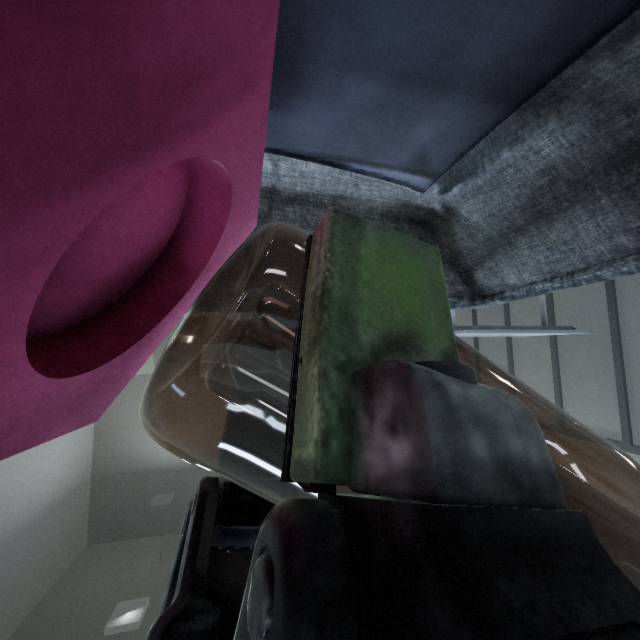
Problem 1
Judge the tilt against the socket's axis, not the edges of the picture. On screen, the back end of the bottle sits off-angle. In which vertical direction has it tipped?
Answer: Up
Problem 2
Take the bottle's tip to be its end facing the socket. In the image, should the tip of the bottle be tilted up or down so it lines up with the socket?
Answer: up
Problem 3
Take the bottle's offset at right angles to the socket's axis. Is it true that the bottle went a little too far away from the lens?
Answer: No
